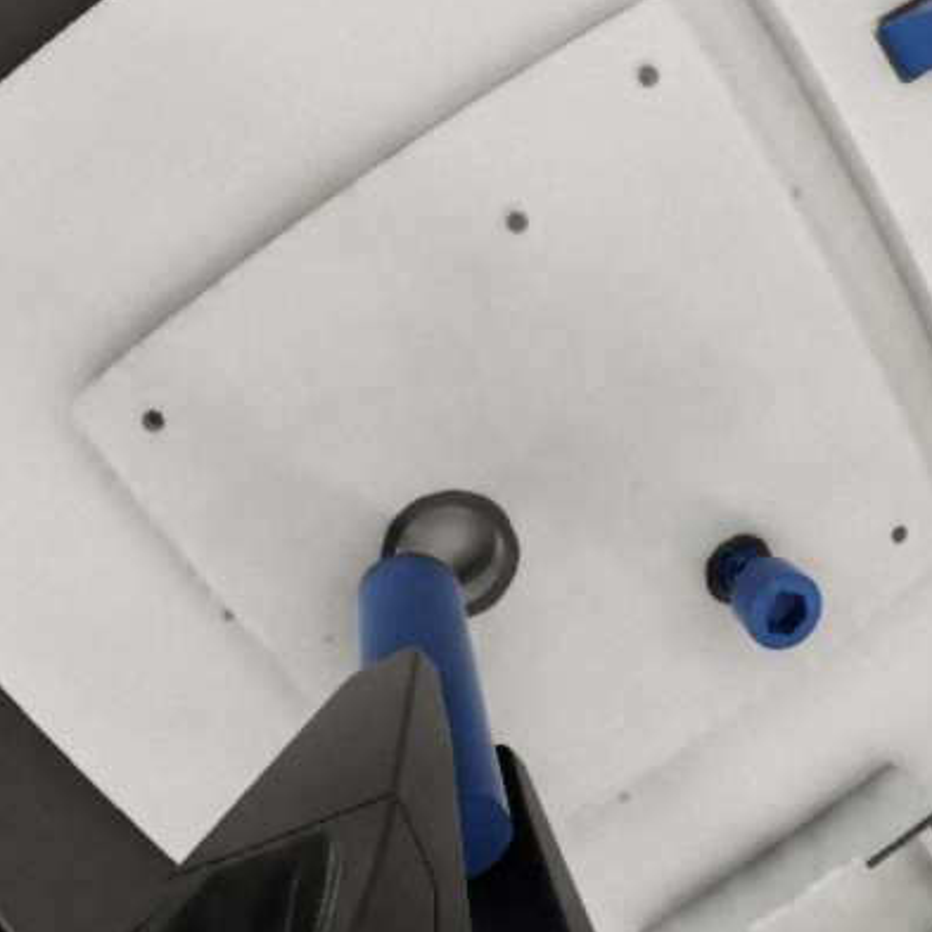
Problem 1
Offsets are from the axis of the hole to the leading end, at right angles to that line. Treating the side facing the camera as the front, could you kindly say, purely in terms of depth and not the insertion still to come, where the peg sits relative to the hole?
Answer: Behind it
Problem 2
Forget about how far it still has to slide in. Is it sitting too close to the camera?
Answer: No
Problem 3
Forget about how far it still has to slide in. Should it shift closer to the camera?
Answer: Yes
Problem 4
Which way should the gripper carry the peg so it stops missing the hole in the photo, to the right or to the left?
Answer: It should carry it to the right.
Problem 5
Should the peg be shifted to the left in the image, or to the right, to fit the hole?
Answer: It should be shifted to the right.
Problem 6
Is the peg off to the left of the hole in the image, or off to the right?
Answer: It's off to the left.
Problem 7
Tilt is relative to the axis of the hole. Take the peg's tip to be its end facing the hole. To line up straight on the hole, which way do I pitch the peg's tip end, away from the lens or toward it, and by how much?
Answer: Away from the lens, 9°
